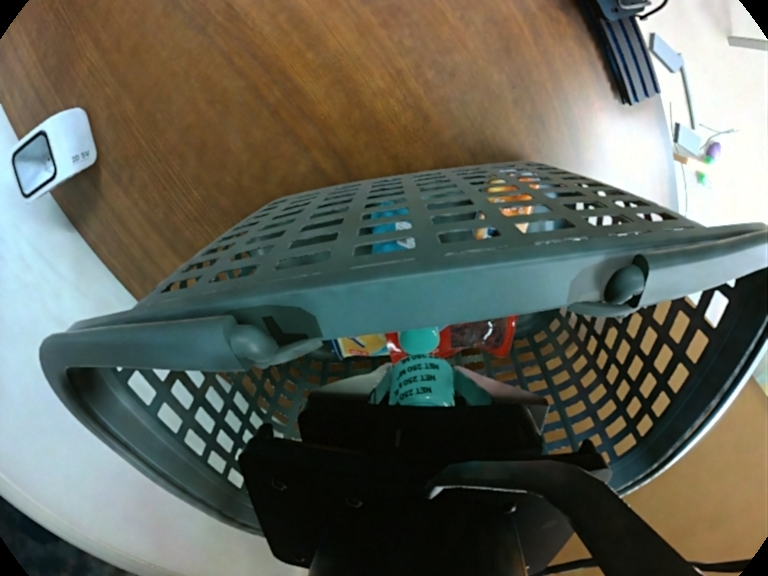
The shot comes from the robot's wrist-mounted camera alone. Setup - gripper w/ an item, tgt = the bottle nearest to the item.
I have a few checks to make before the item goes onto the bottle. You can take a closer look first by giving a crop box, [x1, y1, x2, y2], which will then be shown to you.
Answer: [360, 290, 490, 420]
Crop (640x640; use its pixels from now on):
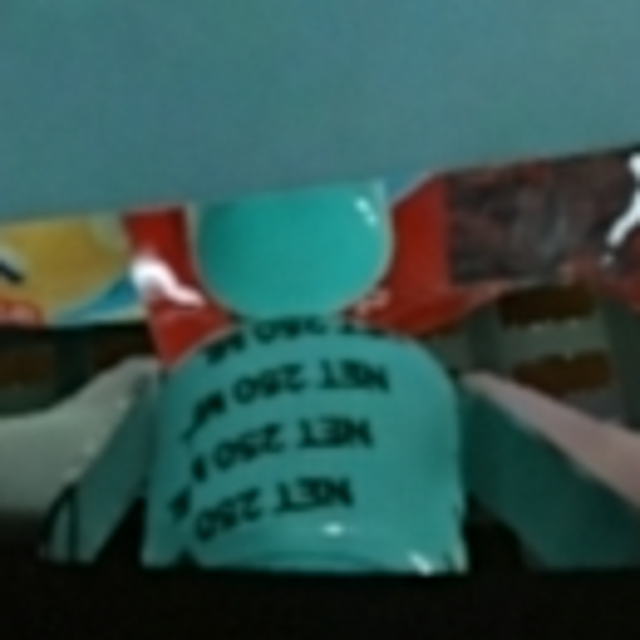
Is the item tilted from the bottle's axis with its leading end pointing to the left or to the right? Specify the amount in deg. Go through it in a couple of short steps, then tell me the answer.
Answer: Leading end at (305, 410)
20 mm back along its center line: (304, 558)
If it were straight, that would be at (322, 558)
The difference has a component of 18.3 px to the left
At about 9.9 px/mm, that's 18.3 / 9.9 = 1.8 mm
Its tail end leans asin(1.8 / 20) = 5° that way, so its leading end points to the right
Answer: right, 5 deg
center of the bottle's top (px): (292, 257)
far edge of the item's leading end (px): (316, 500)
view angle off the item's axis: 50 deg
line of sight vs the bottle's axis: 45 deg
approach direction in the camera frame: [0.00, -0.56, 0.83]
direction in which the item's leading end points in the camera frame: [0.09, -0.56, 0.82]
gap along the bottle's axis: 24.1 mm
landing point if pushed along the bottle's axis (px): (287, 258)
